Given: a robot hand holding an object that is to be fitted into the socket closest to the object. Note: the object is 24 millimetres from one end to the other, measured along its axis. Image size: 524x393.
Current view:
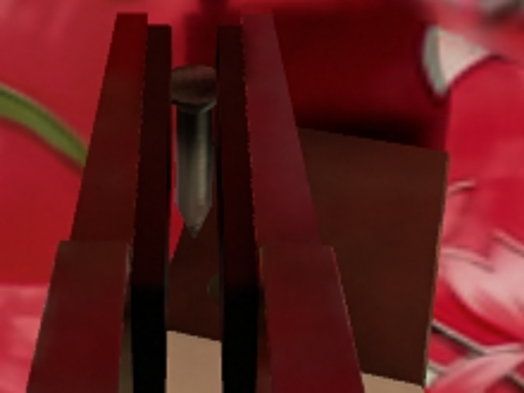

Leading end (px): (193, 236)
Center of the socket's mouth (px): (238, 289)
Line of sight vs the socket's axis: 44°
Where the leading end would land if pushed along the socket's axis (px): (193, 253)
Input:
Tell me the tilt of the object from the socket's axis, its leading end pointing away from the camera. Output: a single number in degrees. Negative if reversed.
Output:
-1
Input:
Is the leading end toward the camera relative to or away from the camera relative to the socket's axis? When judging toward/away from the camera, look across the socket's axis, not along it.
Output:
Away
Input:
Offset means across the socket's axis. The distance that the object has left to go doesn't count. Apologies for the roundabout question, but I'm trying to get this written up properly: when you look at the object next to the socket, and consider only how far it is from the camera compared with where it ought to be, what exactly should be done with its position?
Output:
Move it closer to the camera
